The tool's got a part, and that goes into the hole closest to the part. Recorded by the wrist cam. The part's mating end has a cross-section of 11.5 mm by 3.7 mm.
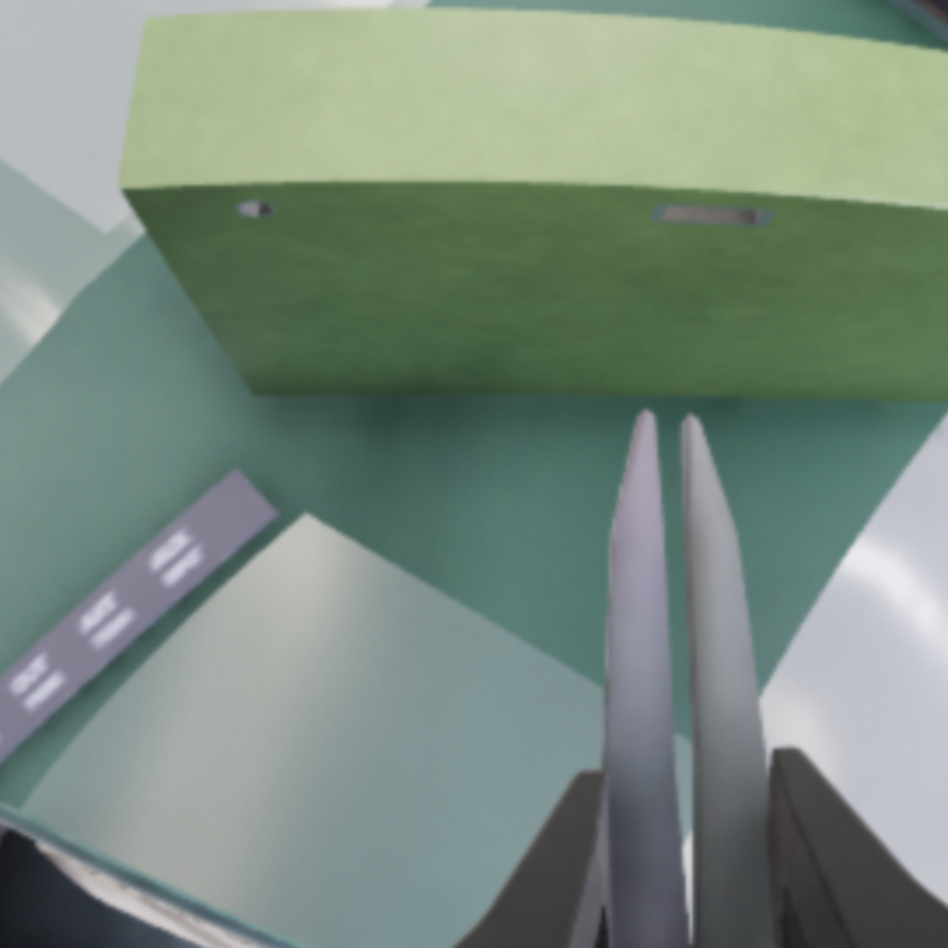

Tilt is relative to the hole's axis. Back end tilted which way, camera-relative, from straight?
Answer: Toward the camera.
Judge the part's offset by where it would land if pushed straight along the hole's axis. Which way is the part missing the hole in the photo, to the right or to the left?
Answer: It's missing it to the left.
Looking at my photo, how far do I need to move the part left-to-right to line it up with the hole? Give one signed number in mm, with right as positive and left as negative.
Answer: +7 mm
